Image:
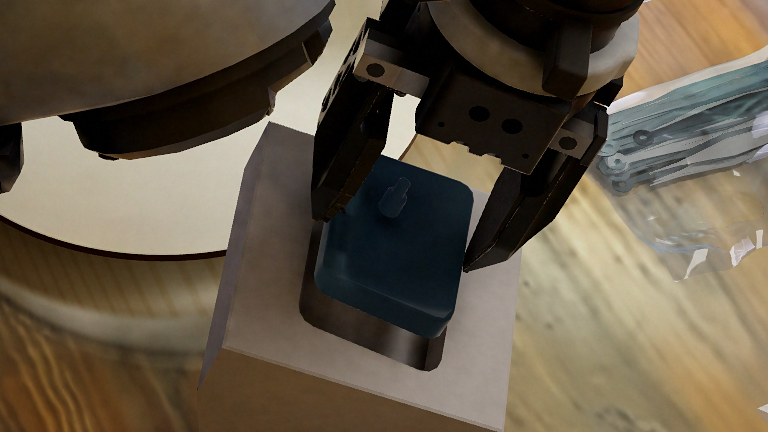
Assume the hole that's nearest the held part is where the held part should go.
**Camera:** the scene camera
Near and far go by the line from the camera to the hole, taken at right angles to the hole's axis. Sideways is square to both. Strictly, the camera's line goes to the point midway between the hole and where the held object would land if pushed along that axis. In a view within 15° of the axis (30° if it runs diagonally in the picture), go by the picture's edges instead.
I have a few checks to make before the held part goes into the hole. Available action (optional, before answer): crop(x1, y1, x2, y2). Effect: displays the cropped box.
crop(240, 82, 590, 432)
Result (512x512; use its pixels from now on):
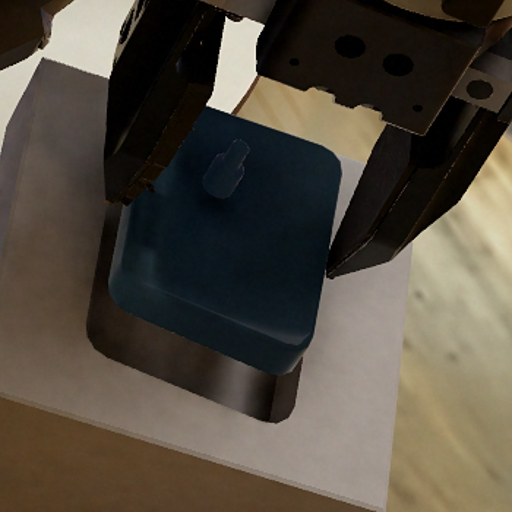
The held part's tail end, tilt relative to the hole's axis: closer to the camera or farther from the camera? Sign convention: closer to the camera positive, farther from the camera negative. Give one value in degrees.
-3
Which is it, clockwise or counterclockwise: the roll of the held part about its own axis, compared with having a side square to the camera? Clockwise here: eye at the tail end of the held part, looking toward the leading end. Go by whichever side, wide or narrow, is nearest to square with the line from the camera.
Counterclockwise
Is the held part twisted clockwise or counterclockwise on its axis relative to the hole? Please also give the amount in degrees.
1 degree clockwise
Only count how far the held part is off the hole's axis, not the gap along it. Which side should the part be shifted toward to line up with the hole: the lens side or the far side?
the lens side
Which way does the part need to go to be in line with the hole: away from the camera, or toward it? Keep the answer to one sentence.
It needs to go toward the camera.
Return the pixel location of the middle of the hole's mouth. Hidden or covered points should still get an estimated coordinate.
(208, 278)
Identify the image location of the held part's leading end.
(218, 246)
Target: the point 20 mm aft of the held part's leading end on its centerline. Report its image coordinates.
(251, 194)
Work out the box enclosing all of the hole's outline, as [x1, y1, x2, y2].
[86, 137, 325, 418]
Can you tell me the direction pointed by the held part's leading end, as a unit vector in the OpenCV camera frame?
[-0.35, 0.58, 0.74]
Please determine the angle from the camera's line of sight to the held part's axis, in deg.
42
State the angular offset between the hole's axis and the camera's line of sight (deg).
38
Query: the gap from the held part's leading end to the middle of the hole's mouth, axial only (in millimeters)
7.9
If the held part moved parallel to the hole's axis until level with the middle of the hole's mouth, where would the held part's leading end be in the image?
(206, 265)
